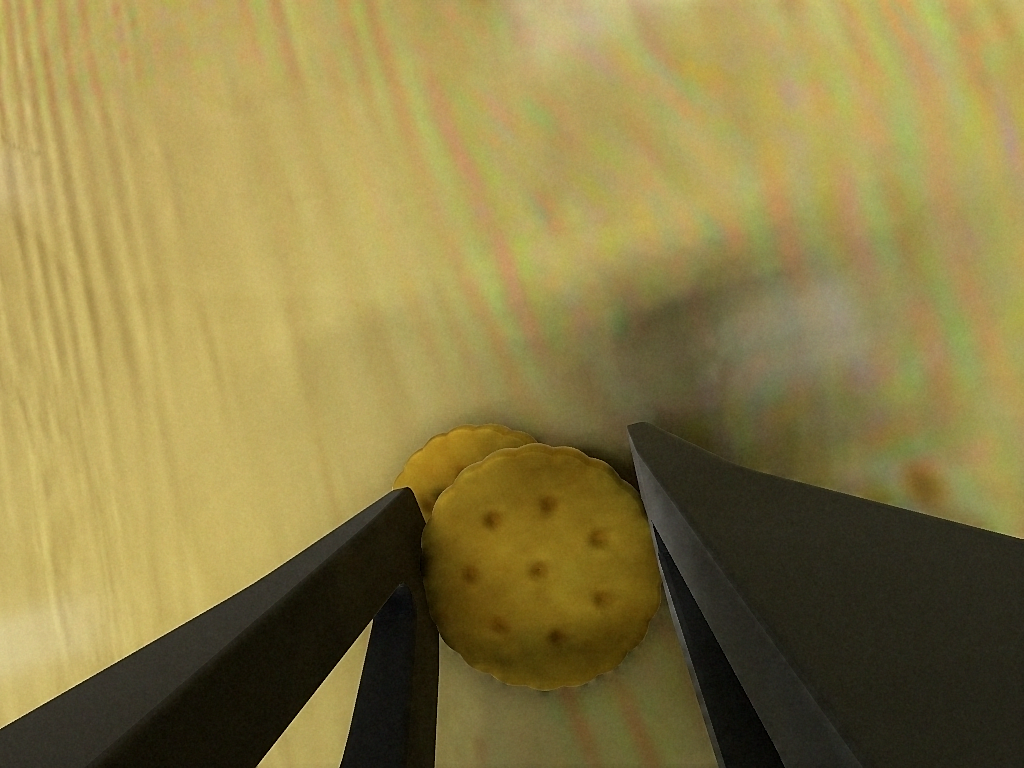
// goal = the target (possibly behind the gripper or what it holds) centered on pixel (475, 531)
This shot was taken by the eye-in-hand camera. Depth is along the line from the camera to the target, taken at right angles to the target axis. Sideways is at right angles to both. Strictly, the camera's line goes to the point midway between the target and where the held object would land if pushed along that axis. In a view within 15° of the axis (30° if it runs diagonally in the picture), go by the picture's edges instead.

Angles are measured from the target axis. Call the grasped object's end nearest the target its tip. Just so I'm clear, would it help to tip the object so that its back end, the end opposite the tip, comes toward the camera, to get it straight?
No
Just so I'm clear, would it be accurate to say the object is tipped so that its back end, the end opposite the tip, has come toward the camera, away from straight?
Yes
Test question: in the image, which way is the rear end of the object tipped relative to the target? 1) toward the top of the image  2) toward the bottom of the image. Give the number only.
2
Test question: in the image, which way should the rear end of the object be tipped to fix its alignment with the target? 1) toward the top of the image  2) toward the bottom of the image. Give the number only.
1
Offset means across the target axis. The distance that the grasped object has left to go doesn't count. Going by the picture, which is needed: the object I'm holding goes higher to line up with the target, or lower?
higher
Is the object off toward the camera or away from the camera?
toward the camera
